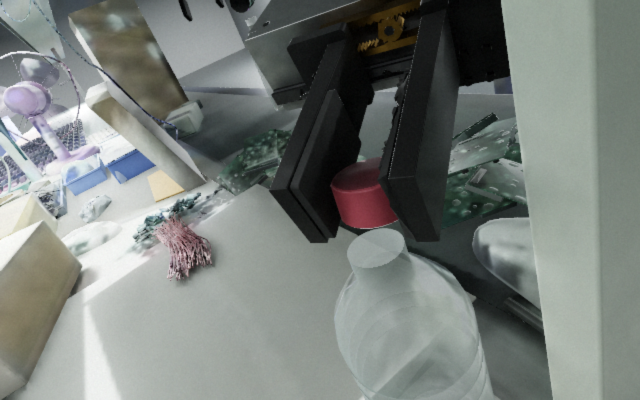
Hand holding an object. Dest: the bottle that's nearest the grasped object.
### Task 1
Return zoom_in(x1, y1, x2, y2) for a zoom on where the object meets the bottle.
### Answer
zoom_in(270, 150, 430, 310)
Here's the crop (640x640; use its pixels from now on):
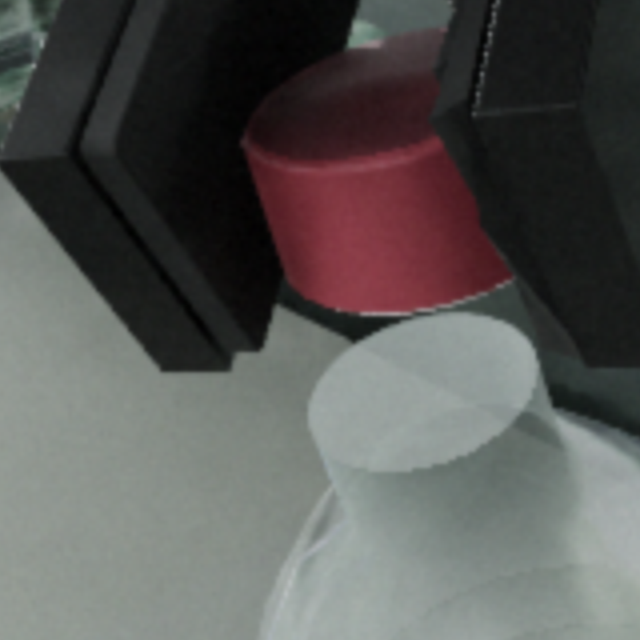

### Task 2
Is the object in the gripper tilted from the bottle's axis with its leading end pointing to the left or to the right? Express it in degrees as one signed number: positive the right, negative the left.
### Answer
-3

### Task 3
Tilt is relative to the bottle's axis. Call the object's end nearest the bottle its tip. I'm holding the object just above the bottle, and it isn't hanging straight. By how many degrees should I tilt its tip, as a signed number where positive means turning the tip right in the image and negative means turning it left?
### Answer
3°

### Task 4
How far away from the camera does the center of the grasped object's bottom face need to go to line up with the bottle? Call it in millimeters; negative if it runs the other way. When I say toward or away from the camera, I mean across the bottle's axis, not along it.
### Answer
4.7

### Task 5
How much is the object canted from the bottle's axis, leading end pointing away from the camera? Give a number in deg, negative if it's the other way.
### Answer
-4

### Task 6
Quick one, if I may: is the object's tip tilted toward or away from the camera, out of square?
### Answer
Toward

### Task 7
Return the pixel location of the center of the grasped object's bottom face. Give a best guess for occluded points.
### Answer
(431, 237)

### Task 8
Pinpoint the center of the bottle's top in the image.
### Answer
(420, 387)

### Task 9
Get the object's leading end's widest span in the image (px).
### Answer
305

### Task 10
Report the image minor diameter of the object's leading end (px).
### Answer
144

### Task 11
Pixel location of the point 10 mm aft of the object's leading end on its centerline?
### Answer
(401, 132)

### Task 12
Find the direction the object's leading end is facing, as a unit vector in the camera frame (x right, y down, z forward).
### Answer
[0.31, 0.86, 0.41]

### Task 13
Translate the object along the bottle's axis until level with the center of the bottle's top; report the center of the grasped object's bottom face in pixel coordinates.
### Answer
(486, 400)

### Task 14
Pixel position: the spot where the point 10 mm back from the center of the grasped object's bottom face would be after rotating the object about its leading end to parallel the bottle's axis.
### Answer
(397, 138)
